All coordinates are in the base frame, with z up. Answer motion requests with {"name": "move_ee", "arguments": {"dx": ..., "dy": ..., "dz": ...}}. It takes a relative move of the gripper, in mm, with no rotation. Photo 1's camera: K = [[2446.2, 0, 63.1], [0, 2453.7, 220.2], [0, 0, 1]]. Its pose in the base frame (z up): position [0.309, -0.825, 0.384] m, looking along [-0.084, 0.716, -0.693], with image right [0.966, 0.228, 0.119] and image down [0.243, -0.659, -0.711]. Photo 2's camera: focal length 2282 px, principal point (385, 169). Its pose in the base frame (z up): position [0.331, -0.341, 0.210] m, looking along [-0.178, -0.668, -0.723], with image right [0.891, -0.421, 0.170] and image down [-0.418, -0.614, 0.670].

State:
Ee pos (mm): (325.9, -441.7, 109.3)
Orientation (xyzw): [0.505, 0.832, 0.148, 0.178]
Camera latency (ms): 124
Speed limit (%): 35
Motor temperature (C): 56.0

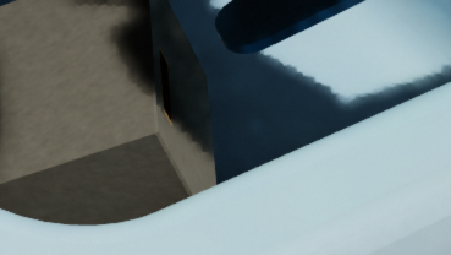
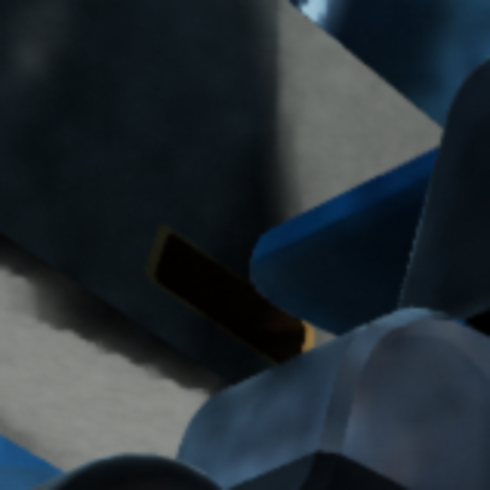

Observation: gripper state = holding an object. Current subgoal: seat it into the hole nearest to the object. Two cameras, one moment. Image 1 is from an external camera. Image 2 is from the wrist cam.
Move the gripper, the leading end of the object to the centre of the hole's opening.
{"name": "move_ee", "arguments": {"dx": -8.0, "dy": -6.1, "dz": -9.7}}
